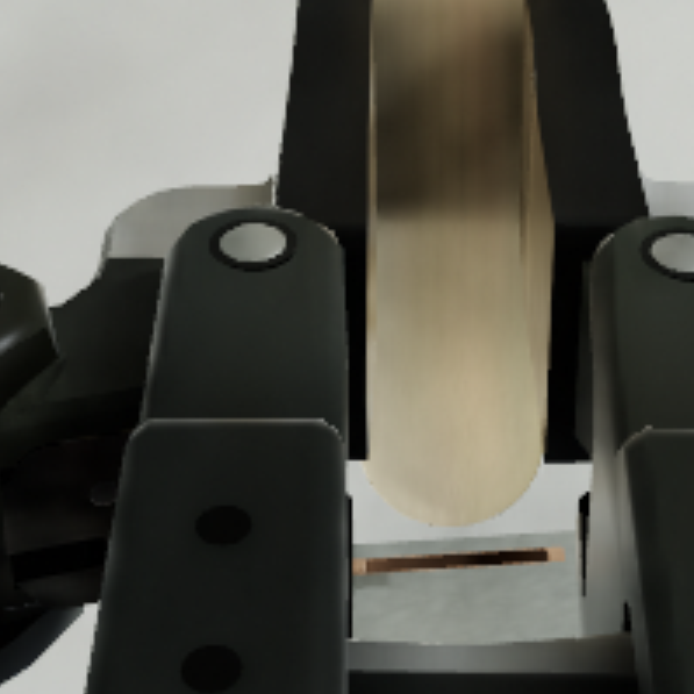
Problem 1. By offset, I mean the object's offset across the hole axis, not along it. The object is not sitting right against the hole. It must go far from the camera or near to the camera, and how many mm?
Far from the camera, by 5.2 mm.
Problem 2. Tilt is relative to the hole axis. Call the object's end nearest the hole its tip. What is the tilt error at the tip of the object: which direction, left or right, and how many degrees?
Left, 4°
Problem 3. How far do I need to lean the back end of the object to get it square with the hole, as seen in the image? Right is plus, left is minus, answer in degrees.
-4°
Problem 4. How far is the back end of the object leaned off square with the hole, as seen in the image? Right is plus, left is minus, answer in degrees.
4°
